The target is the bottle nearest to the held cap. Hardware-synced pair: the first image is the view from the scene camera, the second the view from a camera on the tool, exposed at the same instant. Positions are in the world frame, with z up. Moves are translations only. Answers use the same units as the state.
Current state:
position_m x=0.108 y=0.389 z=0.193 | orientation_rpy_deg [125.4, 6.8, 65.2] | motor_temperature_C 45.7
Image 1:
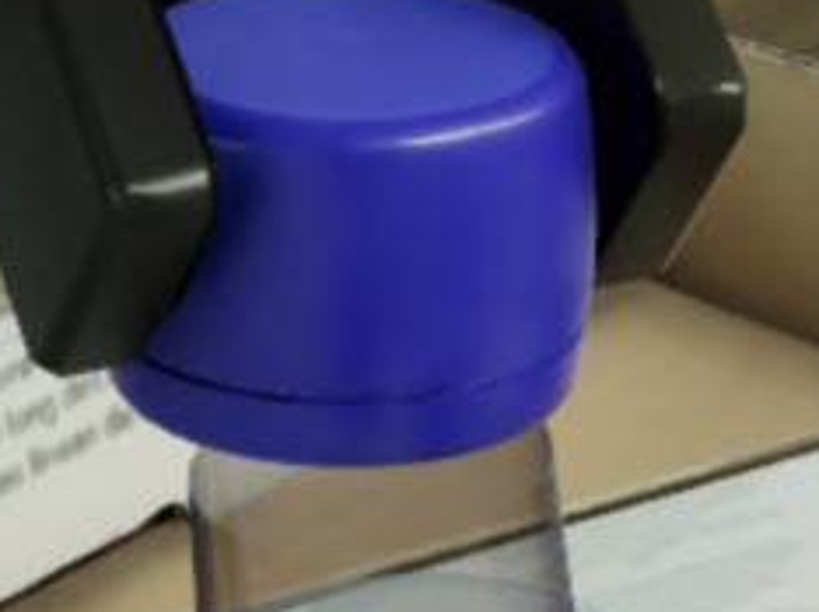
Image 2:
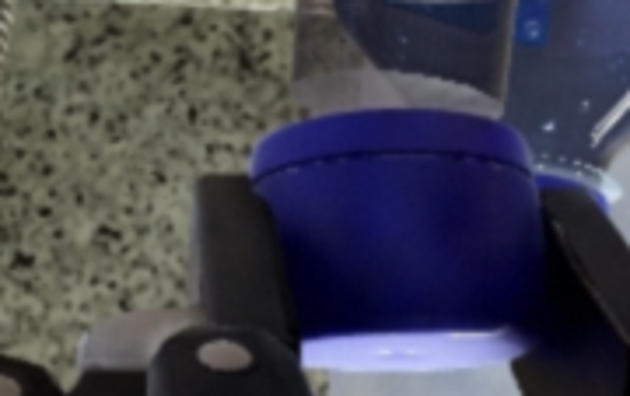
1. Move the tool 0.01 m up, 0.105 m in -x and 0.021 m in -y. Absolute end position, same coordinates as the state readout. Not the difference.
x=0.003 y=0.368 z=0.203
